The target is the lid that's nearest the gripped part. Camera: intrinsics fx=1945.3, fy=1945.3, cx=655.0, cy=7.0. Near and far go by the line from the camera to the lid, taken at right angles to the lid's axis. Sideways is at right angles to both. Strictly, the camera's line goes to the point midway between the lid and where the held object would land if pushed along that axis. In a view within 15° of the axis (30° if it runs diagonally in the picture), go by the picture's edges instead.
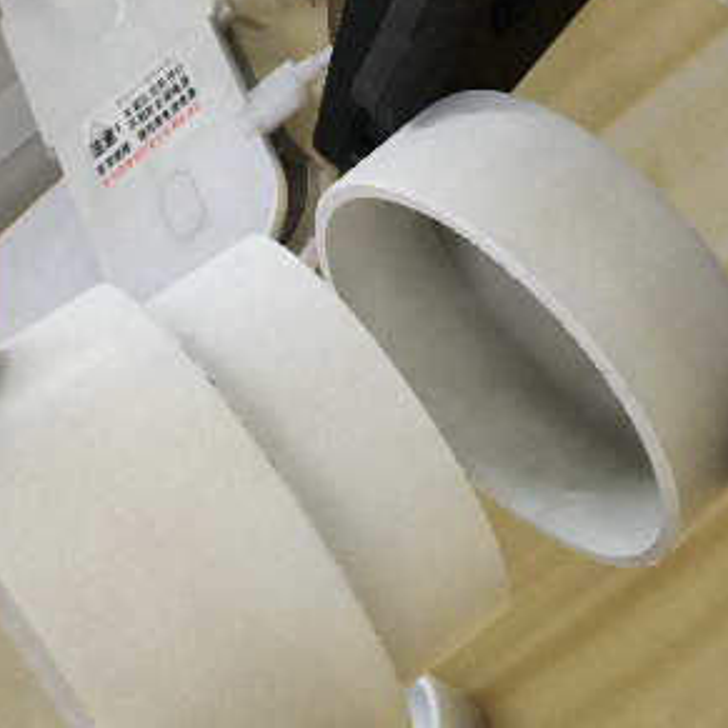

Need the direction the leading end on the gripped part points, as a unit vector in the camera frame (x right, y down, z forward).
[0.75, -0.49, 0.43]

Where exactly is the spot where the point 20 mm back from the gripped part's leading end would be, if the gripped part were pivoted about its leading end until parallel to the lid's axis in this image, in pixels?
(125, 652)

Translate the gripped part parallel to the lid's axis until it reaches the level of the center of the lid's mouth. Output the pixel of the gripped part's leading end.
(465, 336)

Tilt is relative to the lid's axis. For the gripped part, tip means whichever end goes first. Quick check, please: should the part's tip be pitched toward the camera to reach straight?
No

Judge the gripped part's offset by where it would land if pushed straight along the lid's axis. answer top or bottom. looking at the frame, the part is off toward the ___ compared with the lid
top

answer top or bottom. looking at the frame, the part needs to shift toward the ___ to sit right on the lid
bottom

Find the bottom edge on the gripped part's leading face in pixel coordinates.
(501, 612)

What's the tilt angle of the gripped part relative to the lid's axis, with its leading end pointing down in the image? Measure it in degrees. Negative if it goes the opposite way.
+7

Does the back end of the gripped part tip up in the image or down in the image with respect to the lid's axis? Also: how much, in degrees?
up, 7 degrees

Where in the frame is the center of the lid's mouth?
(486, 380)

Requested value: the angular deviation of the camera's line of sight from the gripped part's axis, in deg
78 degrees

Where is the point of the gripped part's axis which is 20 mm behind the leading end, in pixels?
(96, 621)

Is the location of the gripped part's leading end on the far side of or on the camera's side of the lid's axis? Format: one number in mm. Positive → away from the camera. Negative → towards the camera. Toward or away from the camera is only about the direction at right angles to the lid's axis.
-2.6

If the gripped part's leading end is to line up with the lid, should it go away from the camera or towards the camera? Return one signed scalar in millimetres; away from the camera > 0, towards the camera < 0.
+2.6

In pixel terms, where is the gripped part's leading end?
(370, 424)

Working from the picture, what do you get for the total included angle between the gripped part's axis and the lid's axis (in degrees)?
9 degrees
